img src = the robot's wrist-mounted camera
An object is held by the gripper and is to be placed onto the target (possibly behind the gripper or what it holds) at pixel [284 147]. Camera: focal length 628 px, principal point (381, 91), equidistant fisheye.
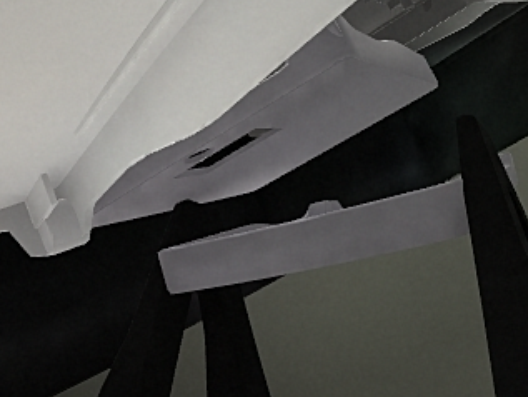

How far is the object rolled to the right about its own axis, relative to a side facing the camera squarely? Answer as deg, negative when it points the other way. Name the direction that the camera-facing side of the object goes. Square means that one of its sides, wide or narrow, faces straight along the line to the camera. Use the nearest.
-21
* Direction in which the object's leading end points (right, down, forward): [-0.26, -0.96, 0.12]
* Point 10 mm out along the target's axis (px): (304, 186)
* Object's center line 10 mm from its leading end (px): (373, 233)
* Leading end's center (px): (362, 194)

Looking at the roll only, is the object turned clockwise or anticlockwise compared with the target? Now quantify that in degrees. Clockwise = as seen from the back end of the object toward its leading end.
Anticlockwise, 3°

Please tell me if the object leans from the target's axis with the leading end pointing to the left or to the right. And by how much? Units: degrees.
Right, 13°

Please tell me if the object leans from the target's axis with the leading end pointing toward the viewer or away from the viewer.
Toward

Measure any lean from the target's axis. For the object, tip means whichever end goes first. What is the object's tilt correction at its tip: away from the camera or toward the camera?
The tip needs 4° away from the camera.
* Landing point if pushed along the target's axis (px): (330, 133)

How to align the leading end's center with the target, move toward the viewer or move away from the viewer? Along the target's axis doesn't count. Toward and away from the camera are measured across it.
Toward
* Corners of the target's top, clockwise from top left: (58, 236), (353, 54), (442, 85), (252, 192)
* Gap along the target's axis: 0.0174 m
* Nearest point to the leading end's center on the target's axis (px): (319, 215)
